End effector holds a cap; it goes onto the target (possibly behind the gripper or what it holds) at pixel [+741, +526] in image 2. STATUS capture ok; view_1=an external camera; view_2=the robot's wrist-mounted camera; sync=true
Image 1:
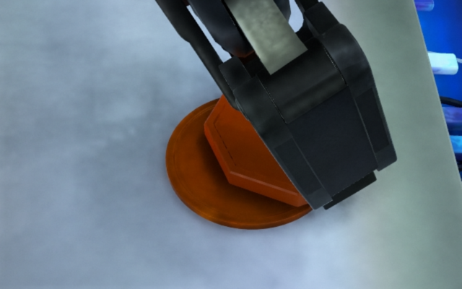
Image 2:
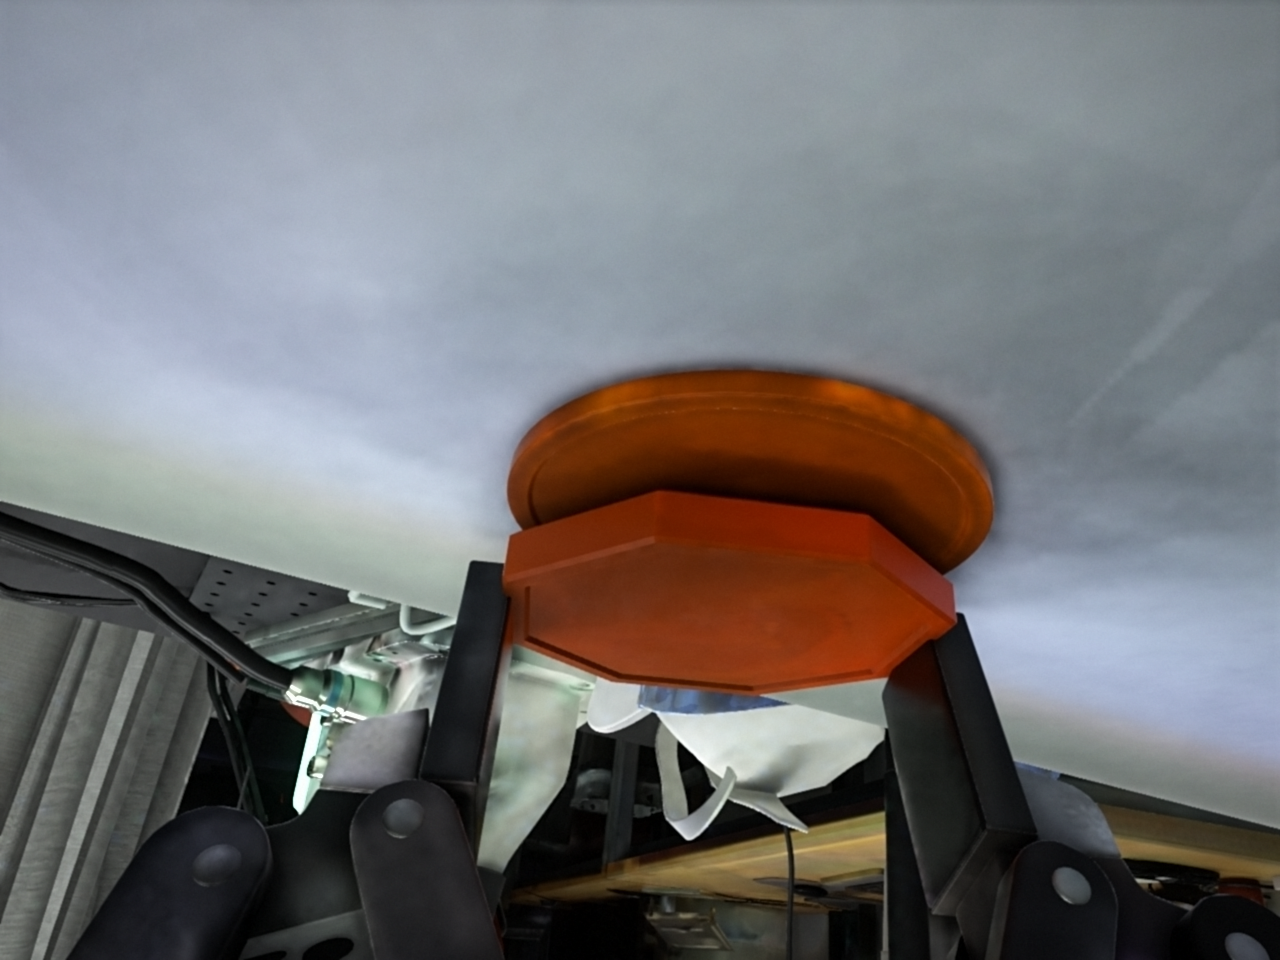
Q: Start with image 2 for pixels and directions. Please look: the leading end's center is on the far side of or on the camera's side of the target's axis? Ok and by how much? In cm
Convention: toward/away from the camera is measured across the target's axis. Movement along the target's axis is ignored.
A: 1.69 cm to the far side

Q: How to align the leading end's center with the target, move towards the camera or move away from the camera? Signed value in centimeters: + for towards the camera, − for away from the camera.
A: 1.69

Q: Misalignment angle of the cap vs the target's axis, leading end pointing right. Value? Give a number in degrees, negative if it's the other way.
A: -1

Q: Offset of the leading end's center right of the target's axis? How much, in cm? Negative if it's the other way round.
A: -0.30

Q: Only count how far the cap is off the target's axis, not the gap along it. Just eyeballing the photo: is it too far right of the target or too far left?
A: It's too far left.
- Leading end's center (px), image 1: [292, 136]
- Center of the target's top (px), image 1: [251, 153]
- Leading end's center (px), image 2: [717, 589]
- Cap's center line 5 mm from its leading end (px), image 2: [716, 620]
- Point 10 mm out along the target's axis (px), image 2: [738, 593]
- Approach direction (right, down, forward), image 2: [0.09, -0.88, 0.47]
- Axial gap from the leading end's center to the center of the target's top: 0.30 cm
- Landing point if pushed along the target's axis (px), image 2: [718, 572]
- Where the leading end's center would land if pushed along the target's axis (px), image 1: [291, 141]

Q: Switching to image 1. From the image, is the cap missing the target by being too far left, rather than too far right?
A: No

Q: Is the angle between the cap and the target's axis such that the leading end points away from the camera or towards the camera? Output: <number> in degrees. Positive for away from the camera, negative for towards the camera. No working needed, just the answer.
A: -1
